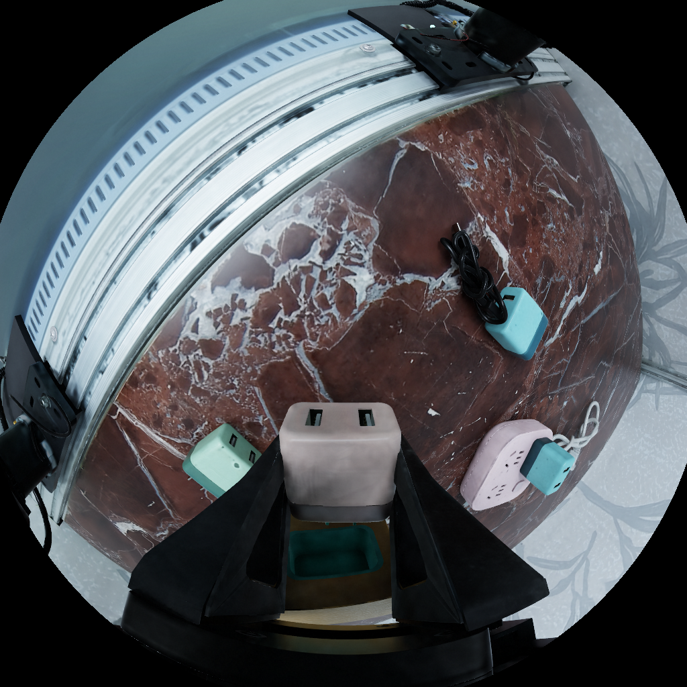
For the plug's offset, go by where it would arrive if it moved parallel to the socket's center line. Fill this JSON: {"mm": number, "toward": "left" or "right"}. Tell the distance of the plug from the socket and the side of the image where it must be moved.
{"mm": 4.1, "toward": "left"}

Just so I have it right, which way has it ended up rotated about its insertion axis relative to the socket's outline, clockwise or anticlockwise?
Clockwise

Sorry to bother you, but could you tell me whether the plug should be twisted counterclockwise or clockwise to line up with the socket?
Counterclockwise

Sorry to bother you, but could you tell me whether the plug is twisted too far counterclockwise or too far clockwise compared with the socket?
Clockwise

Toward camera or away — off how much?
7.4 mm away from the camera.

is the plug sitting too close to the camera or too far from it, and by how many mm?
too far from the camera, 7.4 mm

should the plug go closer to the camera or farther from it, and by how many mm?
closer to the camera, 7.4 mm
